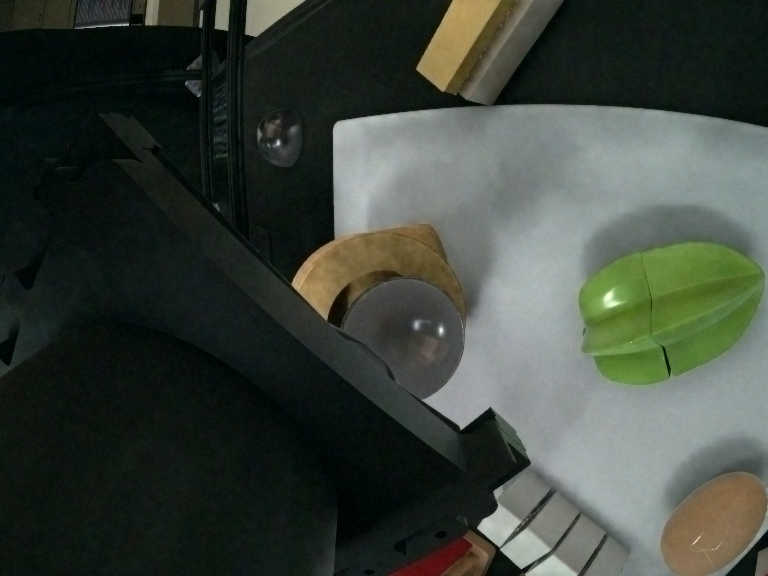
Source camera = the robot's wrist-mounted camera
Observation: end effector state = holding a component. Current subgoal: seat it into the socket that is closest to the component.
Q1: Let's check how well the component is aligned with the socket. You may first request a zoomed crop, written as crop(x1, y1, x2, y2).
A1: crop(280, 170, 520, 410)
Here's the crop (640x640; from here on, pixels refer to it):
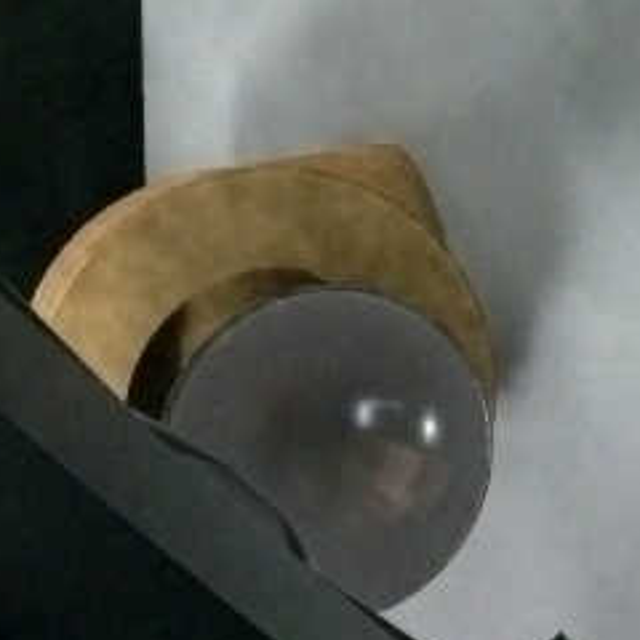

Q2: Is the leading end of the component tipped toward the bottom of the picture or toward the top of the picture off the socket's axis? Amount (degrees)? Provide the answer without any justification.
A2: down, 3 degrees

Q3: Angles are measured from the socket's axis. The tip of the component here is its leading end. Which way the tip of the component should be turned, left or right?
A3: It should be turned to the left.

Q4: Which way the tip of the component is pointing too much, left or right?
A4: It points too much to the right.

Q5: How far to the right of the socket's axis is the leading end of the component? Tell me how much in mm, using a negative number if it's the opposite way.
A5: 2.2

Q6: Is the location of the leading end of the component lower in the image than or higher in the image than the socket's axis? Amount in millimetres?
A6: lower, 2.0 mm

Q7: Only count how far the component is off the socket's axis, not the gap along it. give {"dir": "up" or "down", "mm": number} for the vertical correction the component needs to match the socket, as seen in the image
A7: {"dir": "up", "mm": 2.0}

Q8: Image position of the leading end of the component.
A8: (290, 430)

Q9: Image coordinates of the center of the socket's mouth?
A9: (277, 419)

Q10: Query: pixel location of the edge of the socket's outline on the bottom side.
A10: (277, 564)

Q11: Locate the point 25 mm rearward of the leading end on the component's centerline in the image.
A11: (331, 459)

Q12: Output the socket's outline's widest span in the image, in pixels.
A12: 304 px

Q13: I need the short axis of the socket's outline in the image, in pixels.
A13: 283 px

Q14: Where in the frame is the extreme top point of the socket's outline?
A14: (277, 263)

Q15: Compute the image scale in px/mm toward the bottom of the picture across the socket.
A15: 5.7

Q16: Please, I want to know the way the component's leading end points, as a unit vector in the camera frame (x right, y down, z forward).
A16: [-0.23, -0.06, 0.97]

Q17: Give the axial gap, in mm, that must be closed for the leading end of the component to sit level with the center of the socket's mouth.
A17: 0.6 mm

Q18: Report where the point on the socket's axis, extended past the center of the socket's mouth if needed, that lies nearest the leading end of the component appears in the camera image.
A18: (278, 419)

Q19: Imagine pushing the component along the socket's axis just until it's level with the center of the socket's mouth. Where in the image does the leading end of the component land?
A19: (289, 429)
